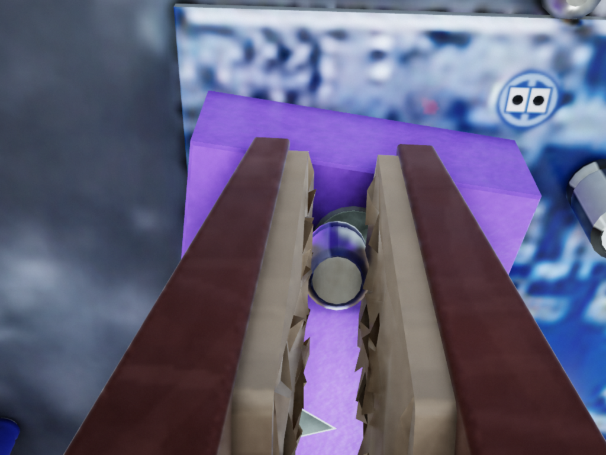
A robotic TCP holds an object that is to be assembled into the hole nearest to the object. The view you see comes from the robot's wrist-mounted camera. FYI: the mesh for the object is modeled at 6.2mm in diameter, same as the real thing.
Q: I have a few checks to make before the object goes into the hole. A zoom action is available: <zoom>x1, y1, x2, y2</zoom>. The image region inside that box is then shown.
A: <zoom>210, 170, 420, 380</zoom>
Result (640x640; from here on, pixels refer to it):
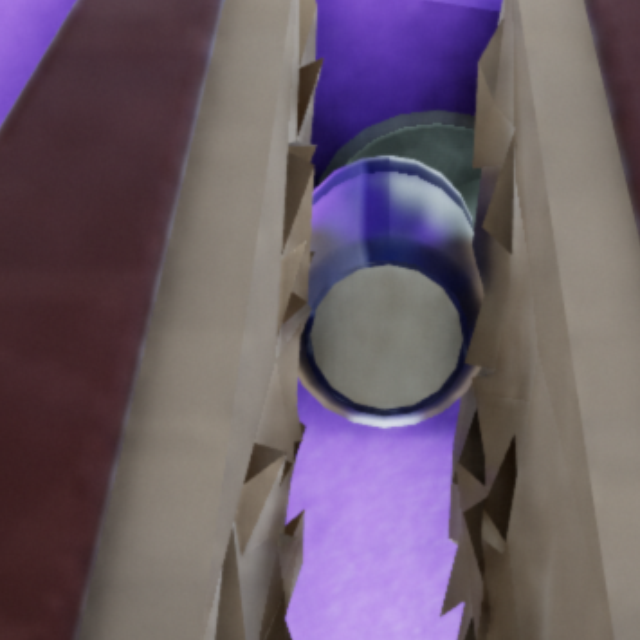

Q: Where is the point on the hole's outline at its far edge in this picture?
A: x=435, y=293

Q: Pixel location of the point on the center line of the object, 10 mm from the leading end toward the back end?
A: x=386, y=328

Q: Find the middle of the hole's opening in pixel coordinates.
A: x=433, y=210

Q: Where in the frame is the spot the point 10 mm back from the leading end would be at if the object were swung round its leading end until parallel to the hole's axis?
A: x=389, y=423

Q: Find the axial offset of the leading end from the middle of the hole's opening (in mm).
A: 1.3 mm

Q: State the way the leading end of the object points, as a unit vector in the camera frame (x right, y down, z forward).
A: [0.05, -0.25, 0.97]

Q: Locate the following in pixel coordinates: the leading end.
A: x=385, y=237

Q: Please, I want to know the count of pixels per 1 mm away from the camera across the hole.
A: 22.8

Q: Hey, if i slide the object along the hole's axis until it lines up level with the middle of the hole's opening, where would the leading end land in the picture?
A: x=385, y=216

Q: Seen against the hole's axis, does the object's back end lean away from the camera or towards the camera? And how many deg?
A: Towards, 20 deg

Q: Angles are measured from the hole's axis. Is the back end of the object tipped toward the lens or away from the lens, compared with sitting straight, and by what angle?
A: Toward the lens, 20°
